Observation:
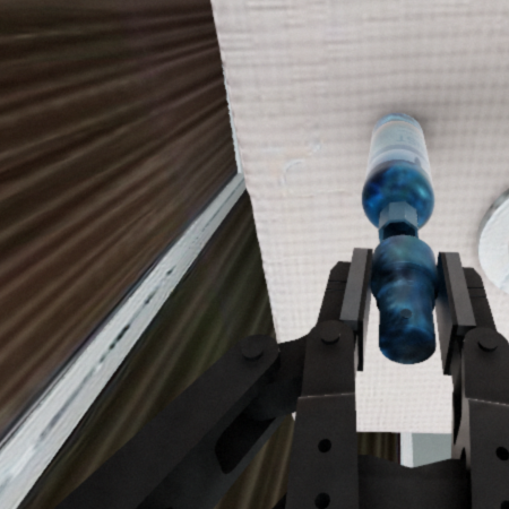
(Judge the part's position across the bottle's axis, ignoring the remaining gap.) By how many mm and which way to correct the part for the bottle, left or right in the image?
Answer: 2 mm left
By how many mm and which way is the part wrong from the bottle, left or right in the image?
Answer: 2 mm right
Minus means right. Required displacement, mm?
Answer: 2 mm
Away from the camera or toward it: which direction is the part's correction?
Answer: Away from the camera.
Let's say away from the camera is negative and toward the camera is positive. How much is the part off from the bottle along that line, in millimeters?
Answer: +5 mm
